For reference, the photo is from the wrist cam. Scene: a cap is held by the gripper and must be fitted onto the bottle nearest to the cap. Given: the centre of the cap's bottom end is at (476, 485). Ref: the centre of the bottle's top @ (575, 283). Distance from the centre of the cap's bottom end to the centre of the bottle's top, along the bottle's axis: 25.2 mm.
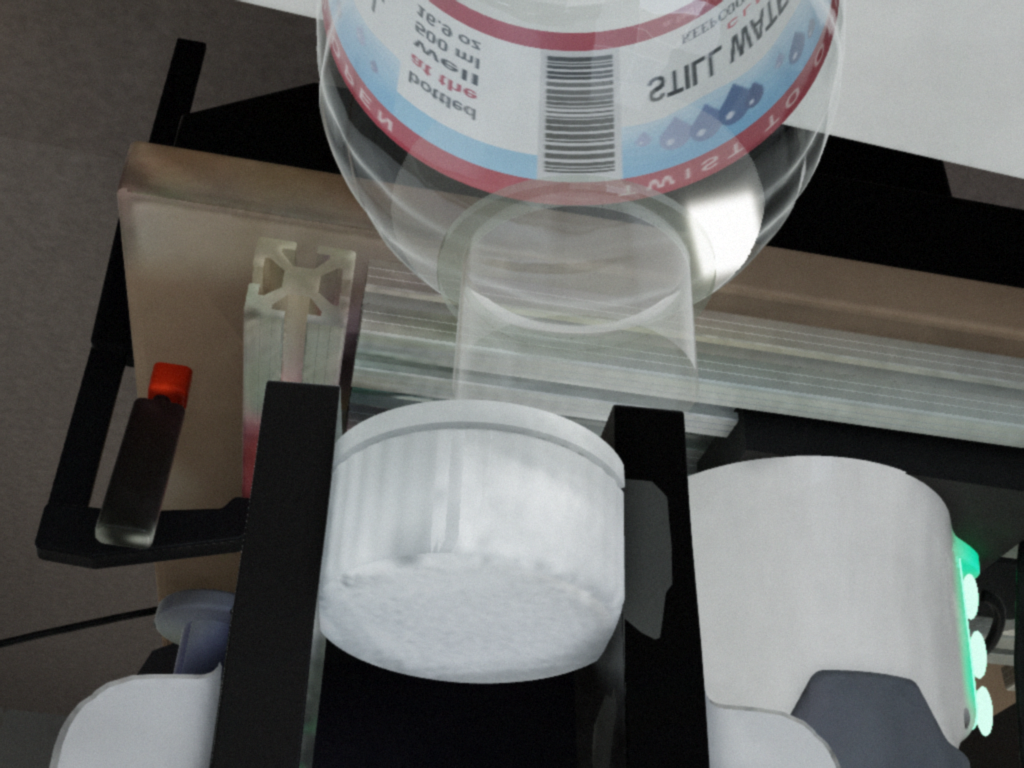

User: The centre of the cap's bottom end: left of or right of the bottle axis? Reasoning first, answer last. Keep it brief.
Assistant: Leading end at (476, 485), bottle at (575, 283)
Gap along the axis ≈ 25.2 mm
Pushed straight on, it lands at (489, 277)
Its miss has a component of 86.0 px left
Scale that way ≈ 9.4 px/mm
Offset = 86.0 / 9.4 = 9.1 mm
Answer: Left
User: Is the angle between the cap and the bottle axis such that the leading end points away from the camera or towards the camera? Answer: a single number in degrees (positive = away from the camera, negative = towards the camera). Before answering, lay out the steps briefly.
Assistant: If it were straight, the cap would be seen about 61° from end-on
It's seen about 60° from end-on
Its back end leans 61 - 60 = 1° towards the camera, so its leading end points away from the camera
Answer: +1
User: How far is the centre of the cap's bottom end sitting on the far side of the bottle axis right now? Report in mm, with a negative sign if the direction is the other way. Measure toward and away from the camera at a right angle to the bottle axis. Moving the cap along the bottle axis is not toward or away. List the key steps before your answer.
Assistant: Leading end at (476, 485), bottle at (575, 283)
Gap along the axis ≈ 25.2 mm
Pushed straight on, it lands at (489, 277)
Its miss has a component of 3.4 px towards the camera
Scale that way ≈ 5.98 px/mm
Offset = 3.4 / 5.98 = 0.6 mm
Answer: -0.6
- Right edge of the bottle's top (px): (715, 288)
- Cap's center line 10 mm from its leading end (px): (470, 582)
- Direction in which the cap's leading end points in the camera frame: [0.03, -0.82, 0.58]
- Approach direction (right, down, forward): [0.04, -0.83, 0.56]
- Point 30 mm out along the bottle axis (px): (573, 536)
